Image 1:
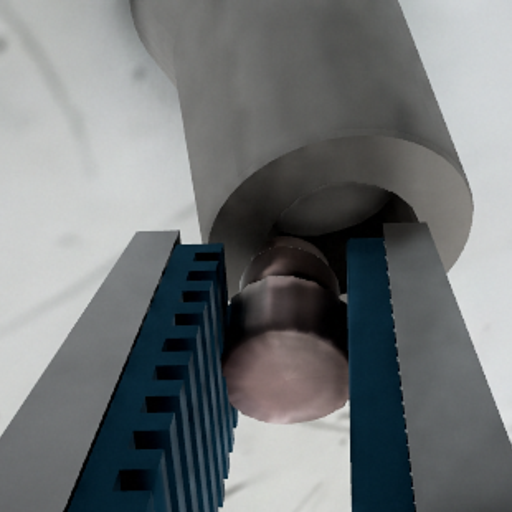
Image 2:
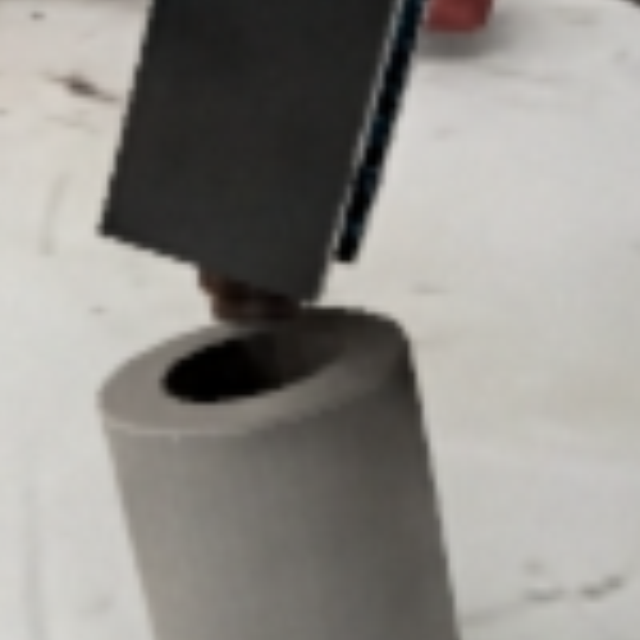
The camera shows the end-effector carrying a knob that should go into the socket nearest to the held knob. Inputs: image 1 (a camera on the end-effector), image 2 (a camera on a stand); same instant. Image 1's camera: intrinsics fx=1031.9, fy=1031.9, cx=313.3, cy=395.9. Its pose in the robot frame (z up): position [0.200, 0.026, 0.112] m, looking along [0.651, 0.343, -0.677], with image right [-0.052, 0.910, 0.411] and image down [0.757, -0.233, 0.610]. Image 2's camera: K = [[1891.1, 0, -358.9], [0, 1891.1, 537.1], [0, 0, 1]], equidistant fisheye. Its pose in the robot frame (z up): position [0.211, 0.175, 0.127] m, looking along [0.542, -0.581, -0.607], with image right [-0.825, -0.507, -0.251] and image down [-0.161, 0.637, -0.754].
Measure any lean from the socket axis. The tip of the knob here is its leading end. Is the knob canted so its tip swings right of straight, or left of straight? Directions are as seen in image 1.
Right
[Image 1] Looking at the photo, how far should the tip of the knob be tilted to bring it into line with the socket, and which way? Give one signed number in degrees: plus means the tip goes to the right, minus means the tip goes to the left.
-9°
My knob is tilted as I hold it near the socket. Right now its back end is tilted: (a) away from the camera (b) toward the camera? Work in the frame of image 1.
b
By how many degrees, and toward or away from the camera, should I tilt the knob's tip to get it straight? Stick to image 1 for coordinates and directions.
10 degrees, toward the camera.
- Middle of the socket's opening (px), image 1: (341, 242)
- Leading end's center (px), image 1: (289, 267)
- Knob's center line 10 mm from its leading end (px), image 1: (285, 345)
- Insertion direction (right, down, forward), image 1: [-0.18, -0.80, 0.57]
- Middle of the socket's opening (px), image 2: (251, 364)
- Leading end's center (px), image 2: (256, 317)
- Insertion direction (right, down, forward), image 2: [0.31, 0.89, 0.33]
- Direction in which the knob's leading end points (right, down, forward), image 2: [0.10, 0.96, 0.25]
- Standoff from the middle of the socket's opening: 2.0 mm
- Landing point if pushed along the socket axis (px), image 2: (261, 340)
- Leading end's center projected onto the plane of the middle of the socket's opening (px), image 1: (285, 251)
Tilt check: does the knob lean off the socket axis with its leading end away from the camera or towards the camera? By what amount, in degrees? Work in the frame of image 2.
Towards, 8°
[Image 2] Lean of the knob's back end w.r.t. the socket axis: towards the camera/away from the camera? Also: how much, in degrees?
Away, 8°
